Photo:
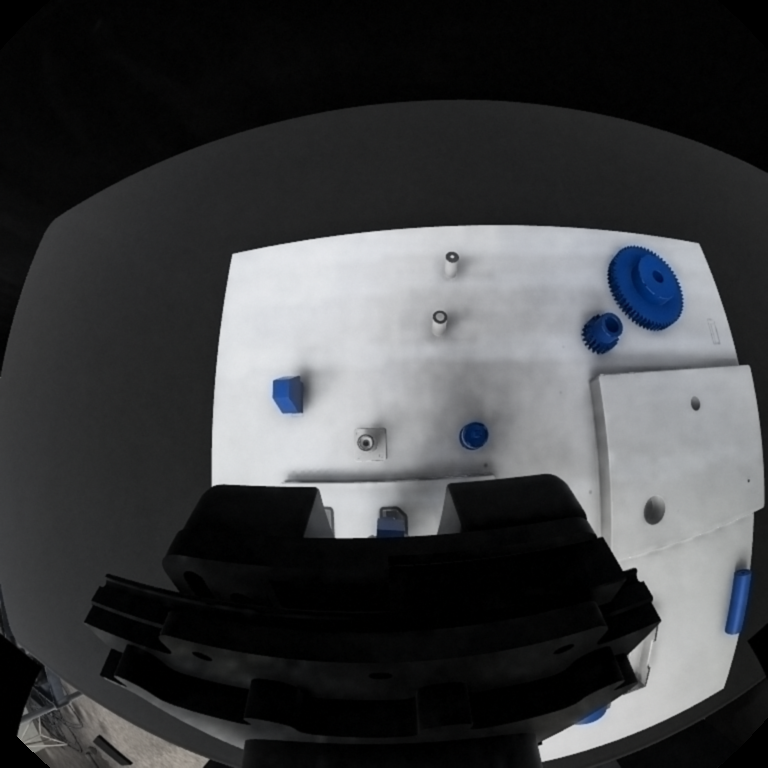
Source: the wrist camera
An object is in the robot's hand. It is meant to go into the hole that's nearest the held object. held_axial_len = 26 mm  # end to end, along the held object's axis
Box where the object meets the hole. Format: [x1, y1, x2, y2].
[330, 470, 430, 570]
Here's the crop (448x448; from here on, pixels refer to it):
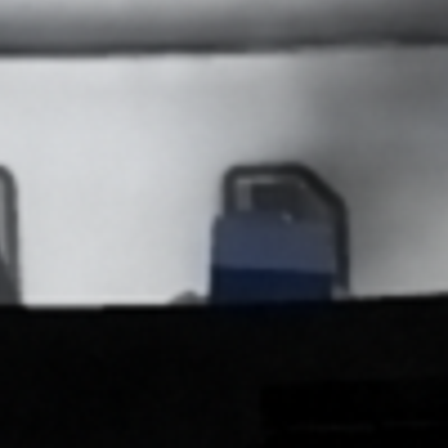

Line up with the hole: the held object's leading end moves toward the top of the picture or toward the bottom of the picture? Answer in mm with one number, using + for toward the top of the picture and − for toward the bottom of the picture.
1.5

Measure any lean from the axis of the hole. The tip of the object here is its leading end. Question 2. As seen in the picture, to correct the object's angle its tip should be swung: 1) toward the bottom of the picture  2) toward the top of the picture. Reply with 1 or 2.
1

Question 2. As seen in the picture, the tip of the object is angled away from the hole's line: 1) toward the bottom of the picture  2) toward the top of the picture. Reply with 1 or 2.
2
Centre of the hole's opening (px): (283, 260)
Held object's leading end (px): (262, 277)
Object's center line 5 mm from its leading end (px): (263, 292)
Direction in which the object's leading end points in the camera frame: [0.00, 0.07, 1.00]
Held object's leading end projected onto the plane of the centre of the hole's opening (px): (264, 273)
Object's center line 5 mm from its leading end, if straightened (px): (258, 285)
